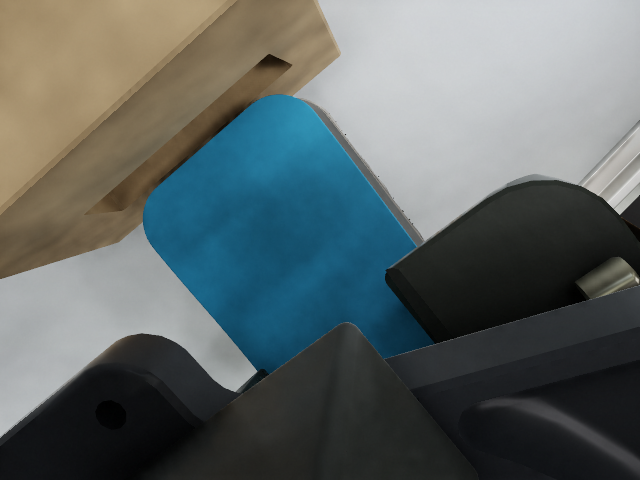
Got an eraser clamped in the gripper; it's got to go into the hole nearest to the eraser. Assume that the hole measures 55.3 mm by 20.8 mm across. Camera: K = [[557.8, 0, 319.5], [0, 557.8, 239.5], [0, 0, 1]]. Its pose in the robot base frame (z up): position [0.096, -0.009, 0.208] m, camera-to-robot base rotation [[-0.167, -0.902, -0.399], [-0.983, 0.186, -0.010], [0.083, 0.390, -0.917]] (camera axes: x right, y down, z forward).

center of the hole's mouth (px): [190, 139]
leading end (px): [212, 145]
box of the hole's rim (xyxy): [87, 54, 292, 214]
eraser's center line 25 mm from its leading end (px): [278, 228]
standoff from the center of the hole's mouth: 2.5 mm
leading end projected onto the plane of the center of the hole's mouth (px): [205, 136]
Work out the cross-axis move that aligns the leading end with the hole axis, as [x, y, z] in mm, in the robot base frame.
[1.6, 2.4, 7.6]
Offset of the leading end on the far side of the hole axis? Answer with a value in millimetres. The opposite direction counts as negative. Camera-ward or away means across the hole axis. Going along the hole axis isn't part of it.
7.4
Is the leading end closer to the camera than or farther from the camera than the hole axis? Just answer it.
farther
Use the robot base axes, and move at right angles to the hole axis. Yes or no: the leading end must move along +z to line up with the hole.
yes
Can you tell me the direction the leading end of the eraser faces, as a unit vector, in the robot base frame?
[0.82, 0.47, -0.33]
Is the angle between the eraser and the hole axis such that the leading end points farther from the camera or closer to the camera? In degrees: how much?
0.5 degrees farther
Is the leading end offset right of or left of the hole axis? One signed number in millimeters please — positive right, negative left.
3.2
